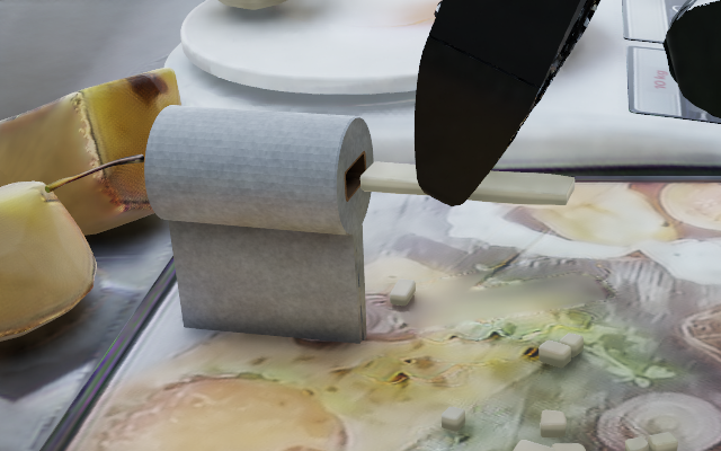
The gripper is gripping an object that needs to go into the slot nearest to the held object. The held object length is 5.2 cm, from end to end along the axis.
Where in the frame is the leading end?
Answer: [366, 175]

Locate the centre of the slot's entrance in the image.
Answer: [355, 176]

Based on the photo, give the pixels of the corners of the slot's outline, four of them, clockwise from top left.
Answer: [363, 152], [365, 177], [347, 200], [345, 173]

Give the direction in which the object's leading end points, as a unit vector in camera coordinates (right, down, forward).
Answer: [-0.95, -0.09, 0.31]

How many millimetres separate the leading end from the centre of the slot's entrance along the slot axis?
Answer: 2 mm

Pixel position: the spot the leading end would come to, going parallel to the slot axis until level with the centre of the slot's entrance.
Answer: [357, 175]

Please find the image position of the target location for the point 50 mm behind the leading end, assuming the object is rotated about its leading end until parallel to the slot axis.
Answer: [563, 189]

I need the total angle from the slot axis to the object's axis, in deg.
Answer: 1 deg
